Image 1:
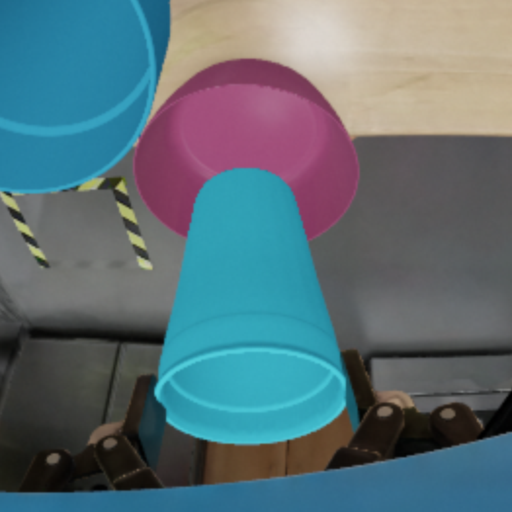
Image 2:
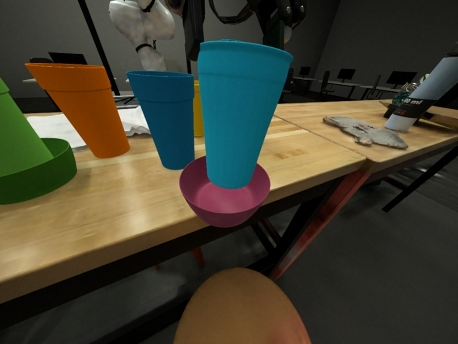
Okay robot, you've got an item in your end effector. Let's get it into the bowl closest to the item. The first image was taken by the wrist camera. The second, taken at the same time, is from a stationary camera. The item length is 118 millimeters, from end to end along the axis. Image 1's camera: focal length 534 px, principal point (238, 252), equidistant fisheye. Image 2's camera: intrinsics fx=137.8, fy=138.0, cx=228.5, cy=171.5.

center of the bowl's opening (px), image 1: (245, 179)
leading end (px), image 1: (245, 206)
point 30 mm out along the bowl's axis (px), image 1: (242, 220)
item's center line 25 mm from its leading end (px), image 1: (246, 238)
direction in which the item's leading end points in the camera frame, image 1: [-0.01, -0.70, 0.71]
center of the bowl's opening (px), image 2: (225, 175)
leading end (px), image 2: (229, 176)
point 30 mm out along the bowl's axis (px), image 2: (226, 156)
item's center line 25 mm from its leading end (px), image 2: (231, 158)
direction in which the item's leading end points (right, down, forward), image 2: [-0.10, 0.84, 0.53]
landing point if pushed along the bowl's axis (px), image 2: (228, 181)
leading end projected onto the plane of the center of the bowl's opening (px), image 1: (246, 195)

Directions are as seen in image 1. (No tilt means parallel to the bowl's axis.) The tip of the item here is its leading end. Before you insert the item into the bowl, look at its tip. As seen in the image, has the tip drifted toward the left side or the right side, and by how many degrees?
The left side, 4 degrees

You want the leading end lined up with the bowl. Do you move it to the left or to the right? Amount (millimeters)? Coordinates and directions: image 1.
1 mm left

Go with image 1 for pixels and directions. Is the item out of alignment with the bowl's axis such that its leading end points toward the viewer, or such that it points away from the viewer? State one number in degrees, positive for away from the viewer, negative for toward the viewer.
5

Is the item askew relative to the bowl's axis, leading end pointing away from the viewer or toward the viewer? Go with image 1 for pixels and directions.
away

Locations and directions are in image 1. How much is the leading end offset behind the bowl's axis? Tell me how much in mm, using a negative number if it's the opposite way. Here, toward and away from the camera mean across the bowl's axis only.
11

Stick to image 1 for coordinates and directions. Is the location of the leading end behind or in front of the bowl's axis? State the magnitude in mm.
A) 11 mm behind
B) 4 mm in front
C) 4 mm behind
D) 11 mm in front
A

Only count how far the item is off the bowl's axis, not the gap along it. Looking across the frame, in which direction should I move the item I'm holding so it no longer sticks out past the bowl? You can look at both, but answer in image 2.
To the left.
